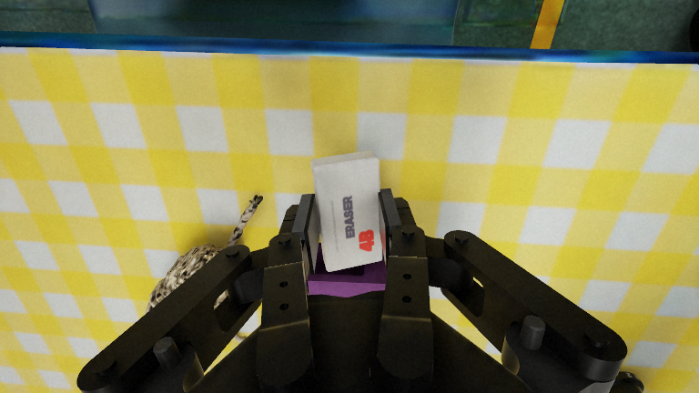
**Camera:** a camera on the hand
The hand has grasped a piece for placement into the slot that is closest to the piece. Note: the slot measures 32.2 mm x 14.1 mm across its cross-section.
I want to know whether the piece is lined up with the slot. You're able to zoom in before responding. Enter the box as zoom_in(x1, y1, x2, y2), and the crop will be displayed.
zoom_in(290, 140, 460, 310)
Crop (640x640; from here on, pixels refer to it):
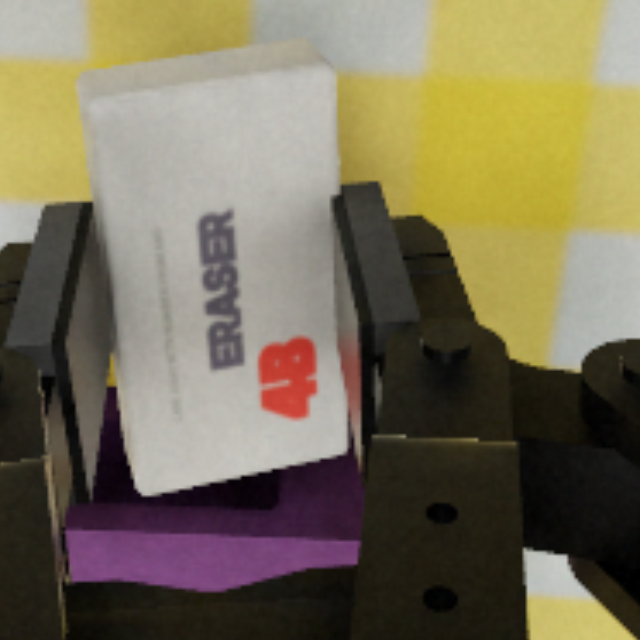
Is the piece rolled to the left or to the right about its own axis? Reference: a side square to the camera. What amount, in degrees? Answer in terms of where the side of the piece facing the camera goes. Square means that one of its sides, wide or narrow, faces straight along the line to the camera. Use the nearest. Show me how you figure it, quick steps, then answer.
Across its leading end, its midline runs from (131, 475) to (338, 432)
Square to the camera, that would run from (130, 462) to (342, 444)
So it's rolled about 11° to the right
Answer: 11° right
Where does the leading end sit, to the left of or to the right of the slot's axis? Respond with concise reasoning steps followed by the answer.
Leading end at (236, 453), slot at (172, 463)
Gap along the axis ≈ 5.5 mm
Pushed straight in, it lands at (238, 472)
Its miss has a component of 64.0 px to the right
Scale that way ≈ 6.77 px/mm
Offset = 64.0 / 6.77 = 9.5 mm
Answer: right
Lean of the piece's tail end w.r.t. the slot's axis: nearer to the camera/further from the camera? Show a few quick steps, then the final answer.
If it were straight, the piece would be seen about 30° from end-on
It's seen about 53° from end-on
Its tail end leans 53 - 30 = 23° further from the camera, so its leading end points nearer to the camera
Answer: further
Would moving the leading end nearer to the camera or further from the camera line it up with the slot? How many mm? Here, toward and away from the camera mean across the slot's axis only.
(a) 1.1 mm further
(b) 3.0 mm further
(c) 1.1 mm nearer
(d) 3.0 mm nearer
b
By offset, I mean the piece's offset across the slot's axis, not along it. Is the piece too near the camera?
Yes
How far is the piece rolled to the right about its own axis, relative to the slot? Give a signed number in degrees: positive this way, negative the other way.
19
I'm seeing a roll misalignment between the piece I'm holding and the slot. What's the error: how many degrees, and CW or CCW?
19° CCW
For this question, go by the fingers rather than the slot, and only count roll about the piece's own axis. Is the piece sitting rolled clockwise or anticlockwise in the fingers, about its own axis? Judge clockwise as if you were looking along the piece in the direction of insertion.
anticlockwise
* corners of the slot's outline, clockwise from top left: (72, 418), (282, 425), (279, 510), (58, 501)
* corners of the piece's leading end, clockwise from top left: (124, 449), (324, 408), (352, 457), (139, 502)
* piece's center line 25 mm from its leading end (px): (223, 304)
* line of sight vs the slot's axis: 30°
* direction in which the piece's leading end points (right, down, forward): [0.07, 0.89, 0.44]
